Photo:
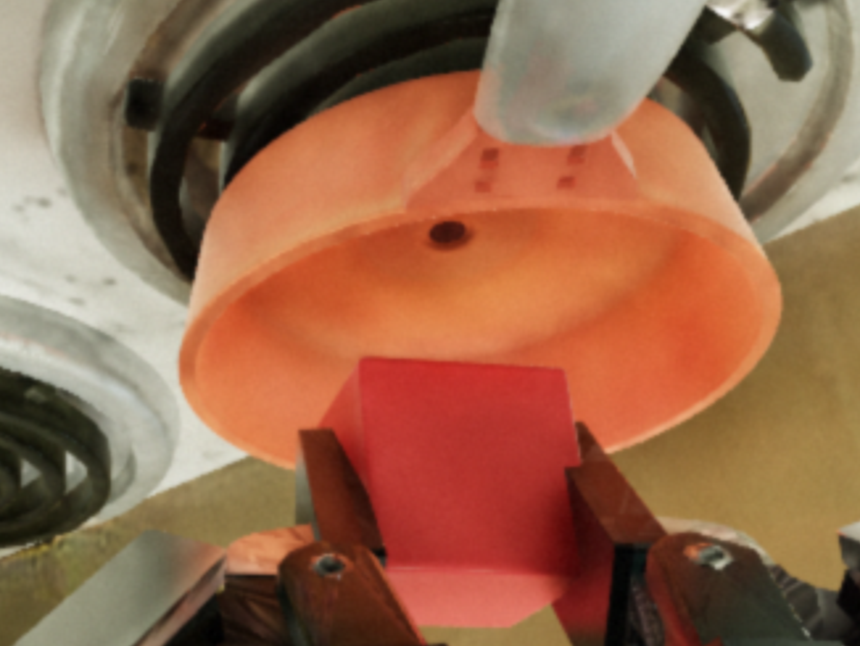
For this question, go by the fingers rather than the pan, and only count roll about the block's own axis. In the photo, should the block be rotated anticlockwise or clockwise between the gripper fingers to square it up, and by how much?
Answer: It should be rotated 10.1° anticlockwise between the fingers.
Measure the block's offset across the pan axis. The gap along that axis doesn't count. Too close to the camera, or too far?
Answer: Too close.
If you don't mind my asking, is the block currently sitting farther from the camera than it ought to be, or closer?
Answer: closer
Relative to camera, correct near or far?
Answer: Far
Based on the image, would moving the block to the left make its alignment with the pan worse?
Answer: Yes
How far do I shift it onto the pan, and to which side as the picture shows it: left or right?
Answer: 6.1 mm to the right
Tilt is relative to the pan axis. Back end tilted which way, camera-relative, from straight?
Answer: Away from the camera.
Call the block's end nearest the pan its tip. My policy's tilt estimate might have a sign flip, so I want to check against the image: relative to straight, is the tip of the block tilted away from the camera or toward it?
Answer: The tip is tilted toward the camera.
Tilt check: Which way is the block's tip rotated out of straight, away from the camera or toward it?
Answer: The tip is rotated 2.8° toward the camera.
